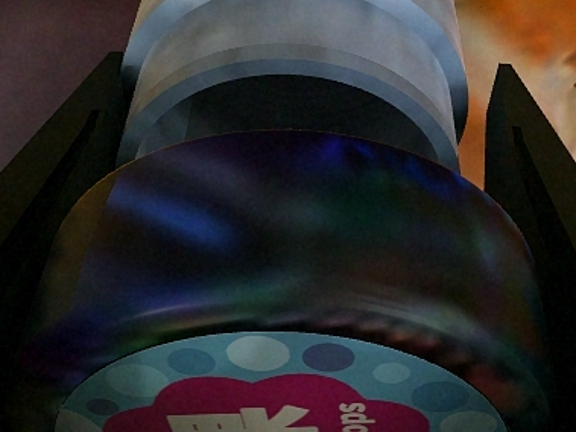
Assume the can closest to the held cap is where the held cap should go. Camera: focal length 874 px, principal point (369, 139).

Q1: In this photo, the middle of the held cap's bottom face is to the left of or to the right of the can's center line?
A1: right
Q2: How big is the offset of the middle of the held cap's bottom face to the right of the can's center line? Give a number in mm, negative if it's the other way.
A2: 1.4
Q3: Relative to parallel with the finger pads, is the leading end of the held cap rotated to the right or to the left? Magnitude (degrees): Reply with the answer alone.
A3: 0°
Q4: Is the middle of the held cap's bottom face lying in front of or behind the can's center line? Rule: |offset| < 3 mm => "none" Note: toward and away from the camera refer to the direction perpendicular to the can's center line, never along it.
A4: none
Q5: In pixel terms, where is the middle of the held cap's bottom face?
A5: (296, 302)
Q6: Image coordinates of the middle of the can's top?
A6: (290, 194)
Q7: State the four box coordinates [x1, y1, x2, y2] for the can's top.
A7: [114, 58, 462, 297]
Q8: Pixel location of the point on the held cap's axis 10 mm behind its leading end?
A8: (290, 388)
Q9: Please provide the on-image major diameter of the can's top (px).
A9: 348 px
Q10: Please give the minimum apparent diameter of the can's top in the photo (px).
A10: 238 px
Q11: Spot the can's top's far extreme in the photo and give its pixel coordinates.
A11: (284, 298)
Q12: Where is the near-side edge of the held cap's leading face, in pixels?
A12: (308, 125)
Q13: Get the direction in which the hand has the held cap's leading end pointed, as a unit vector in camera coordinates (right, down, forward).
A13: [0.00, -0.68, 0.73]
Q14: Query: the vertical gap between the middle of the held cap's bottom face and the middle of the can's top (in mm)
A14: 15.5 mm
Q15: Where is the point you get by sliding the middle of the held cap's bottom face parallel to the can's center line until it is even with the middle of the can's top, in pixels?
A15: (302, 192)
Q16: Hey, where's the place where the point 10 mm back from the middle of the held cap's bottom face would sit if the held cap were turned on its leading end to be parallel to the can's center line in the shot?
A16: (291, 388)
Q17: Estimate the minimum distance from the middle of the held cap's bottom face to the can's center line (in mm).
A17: 1.4 mm
